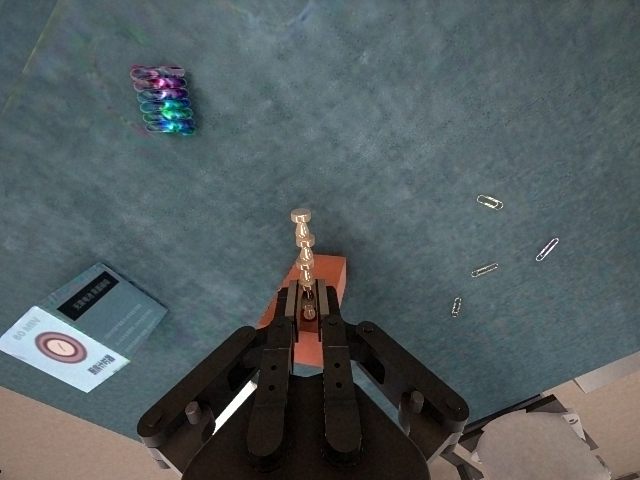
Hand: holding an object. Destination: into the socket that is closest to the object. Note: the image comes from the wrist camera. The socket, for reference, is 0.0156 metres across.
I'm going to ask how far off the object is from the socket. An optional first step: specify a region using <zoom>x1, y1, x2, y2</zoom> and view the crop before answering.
<zoom>270, 260, 370, 360</zoom>
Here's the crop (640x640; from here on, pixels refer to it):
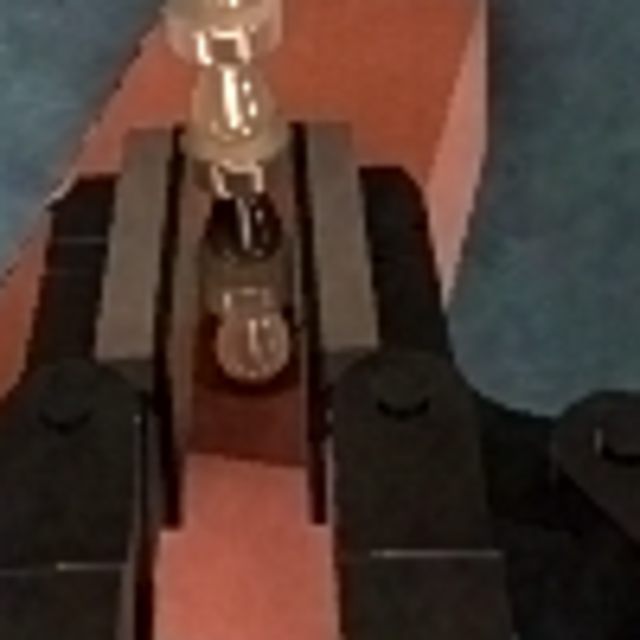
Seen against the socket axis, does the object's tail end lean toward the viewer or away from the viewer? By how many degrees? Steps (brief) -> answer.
If it were straight, the object would be seen about 47° from end-on
It's seen about 45° from end-on
Its tail end leans 47 - 45 = 2° toward the viewer, so its leading end points away from the viewer
Answer: Toward, 2 deg
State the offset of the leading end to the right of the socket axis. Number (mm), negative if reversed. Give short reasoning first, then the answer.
Leading end at (254, 362), socket at (255, 346)
Gap along the axis ≈ 0.2 mm
Pushed straight in, it lands at (254, 364)
Its miss has a component of 2.5 px to the left
Scale that way ≈ 8.74 px/mm
Offset = 2.5 / 8.74 = 0.3 mm
Answer: -0.3
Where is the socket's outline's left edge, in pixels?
(187, 352)
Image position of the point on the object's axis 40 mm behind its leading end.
(231, 74)
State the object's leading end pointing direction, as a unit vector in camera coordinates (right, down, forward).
[0.04, 0.88, 0.48]
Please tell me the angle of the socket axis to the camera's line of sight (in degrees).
47 deg
